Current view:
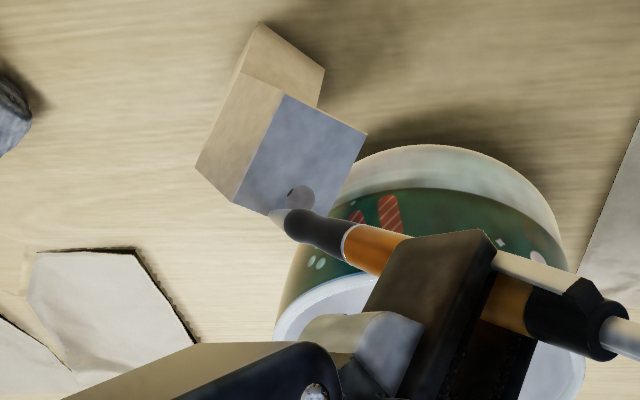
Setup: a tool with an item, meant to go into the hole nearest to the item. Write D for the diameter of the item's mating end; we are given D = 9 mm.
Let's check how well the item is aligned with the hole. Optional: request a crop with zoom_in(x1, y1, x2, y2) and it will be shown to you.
zoom_in(200, 130, 340, 270)
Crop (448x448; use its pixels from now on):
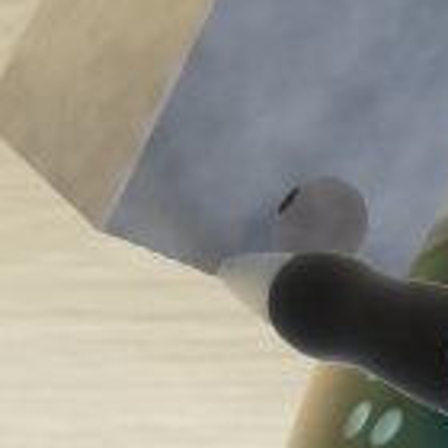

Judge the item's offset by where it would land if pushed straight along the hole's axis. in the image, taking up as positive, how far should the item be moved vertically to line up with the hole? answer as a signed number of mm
+2.8 mm

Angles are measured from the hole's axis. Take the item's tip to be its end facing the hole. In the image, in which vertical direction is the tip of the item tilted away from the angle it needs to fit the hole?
Down

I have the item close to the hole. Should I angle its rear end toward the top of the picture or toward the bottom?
Bottom

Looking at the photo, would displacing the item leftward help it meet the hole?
No

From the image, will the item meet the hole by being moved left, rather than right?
No

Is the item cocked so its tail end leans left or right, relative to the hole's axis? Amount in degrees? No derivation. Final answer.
Right, 5 deg

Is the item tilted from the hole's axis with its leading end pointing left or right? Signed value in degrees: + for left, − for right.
5
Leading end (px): (228, 271)
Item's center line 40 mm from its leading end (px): (432, 341)
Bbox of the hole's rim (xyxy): [273, 176, 367, 274]
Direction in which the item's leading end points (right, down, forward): [-0.49, -0.13, 0.86]
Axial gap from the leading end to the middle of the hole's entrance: 1.5 mm
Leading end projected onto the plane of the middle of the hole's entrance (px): (223, 266)
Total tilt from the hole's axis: 10 deg
